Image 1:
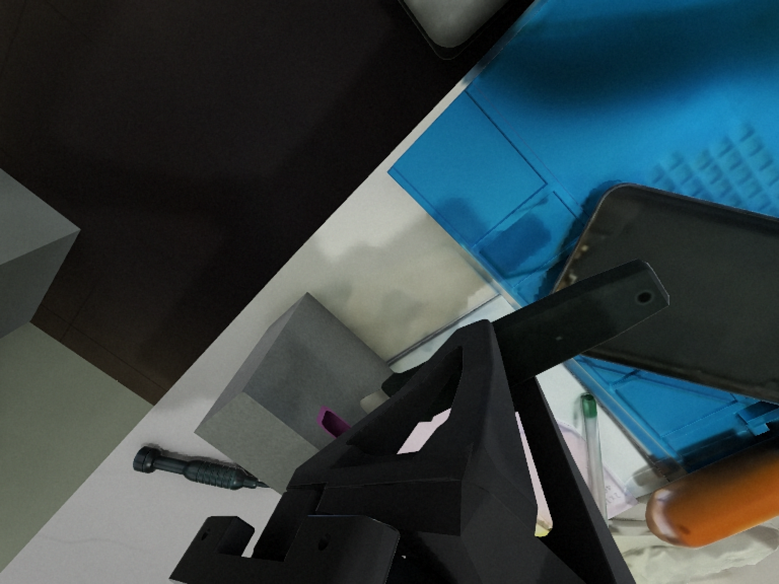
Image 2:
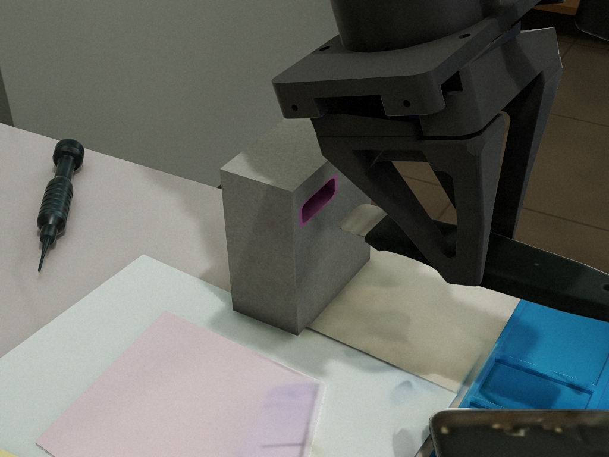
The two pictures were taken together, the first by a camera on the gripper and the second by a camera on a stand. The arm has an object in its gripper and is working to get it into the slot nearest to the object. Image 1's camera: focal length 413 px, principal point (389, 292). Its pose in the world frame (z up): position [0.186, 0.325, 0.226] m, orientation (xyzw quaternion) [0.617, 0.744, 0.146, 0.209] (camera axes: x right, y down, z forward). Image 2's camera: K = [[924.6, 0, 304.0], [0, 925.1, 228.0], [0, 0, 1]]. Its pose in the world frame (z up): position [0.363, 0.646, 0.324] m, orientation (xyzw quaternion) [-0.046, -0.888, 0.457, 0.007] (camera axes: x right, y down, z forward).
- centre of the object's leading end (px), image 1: (371, 417)
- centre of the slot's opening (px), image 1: (346, 434)
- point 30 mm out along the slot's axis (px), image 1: (394, 404)
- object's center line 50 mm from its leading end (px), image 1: (467, 371)
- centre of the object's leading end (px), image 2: (348, 214)
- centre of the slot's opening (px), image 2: (318, 200)
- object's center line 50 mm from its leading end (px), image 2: (451, 248)
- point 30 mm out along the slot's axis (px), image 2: (379, 219)
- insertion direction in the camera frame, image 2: [-0.85, -0.29, 0.44]
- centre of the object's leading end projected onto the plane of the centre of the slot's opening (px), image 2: (318, 204)
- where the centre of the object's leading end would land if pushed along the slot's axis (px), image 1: (348, 432)
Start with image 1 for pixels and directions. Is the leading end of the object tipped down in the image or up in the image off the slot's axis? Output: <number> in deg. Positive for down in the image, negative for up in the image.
-5.8
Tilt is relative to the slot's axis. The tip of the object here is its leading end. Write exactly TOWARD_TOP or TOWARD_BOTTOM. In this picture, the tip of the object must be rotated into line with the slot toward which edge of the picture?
TOWARD_BOTTOM
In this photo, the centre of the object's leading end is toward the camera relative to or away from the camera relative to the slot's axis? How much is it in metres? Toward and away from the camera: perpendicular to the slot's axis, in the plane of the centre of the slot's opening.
away, 0.002 m
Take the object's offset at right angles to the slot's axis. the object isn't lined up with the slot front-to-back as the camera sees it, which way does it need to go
forward, toward the camera
